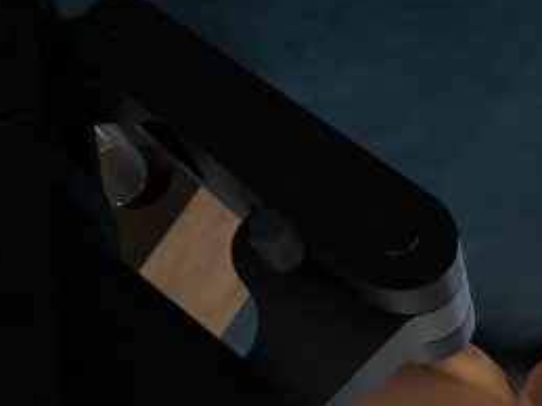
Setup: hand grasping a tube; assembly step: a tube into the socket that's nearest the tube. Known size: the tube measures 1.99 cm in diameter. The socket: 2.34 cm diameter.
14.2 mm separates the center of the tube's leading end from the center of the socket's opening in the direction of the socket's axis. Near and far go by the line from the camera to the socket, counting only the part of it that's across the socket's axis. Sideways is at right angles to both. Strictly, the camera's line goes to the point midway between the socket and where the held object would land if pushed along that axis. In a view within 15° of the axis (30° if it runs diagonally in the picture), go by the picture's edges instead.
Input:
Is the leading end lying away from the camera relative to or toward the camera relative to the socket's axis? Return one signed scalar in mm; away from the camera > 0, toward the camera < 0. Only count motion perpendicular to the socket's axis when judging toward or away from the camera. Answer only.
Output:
-5.1

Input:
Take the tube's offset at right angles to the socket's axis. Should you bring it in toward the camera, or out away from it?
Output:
Out away from it

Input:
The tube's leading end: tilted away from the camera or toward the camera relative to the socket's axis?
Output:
Away

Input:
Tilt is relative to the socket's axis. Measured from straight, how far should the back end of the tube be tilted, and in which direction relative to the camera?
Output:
10°, away from the camera

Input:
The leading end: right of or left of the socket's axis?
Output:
Left

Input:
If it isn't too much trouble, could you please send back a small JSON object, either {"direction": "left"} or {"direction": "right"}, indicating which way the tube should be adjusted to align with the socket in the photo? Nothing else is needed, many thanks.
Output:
{"direction": "right"}

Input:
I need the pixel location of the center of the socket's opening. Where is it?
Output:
(139, 176)

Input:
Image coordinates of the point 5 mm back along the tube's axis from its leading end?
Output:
(110, 169)

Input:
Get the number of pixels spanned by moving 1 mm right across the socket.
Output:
3.1

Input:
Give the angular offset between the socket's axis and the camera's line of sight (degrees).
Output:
38°

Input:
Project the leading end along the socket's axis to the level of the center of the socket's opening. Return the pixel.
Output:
(134, 197)
